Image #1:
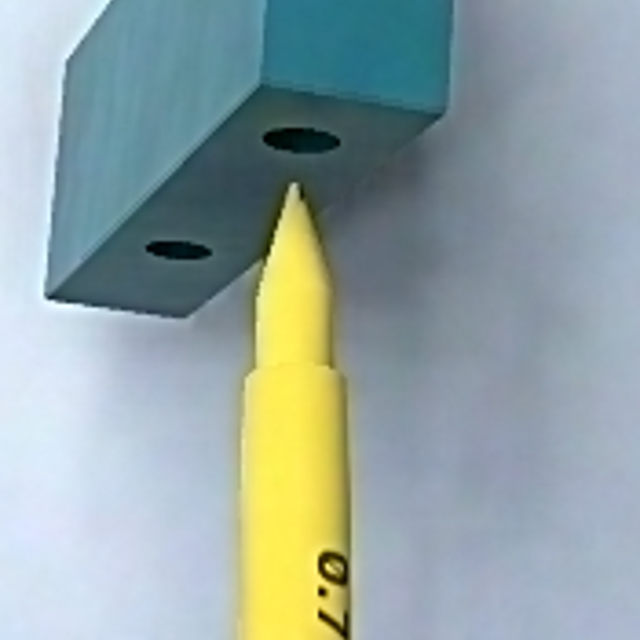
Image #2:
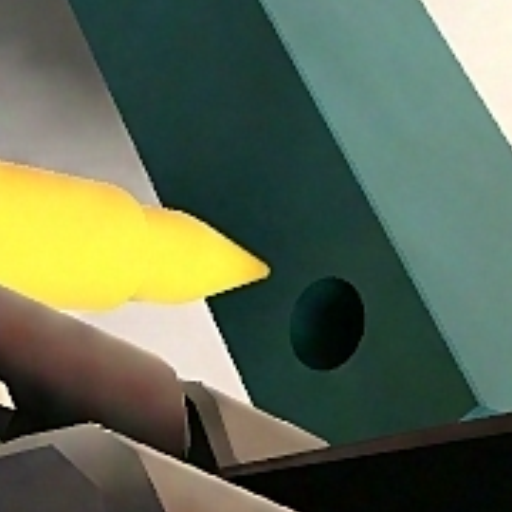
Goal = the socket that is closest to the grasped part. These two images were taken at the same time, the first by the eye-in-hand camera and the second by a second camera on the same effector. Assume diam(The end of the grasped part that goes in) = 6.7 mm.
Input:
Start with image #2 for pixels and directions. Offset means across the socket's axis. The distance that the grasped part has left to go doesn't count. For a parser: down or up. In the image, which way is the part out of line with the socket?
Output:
up

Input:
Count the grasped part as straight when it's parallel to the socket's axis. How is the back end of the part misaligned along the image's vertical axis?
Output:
Tilted down

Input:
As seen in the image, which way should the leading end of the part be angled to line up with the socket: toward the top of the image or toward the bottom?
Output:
bottom

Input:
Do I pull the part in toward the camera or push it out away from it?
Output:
Pull it in toward the camera, 5.7 mm.

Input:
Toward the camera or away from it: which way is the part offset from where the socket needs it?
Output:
Away

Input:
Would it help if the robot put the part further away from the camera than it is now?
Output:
No

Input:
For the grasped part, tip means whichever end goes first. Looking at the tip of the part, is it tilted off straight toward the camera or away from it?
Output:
Away

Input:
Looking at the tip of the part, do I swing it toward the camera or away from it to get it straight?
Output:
Toward

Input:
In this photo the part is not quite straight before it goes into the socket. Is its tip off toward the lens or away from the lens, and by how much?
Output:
Away from the lens, 8°
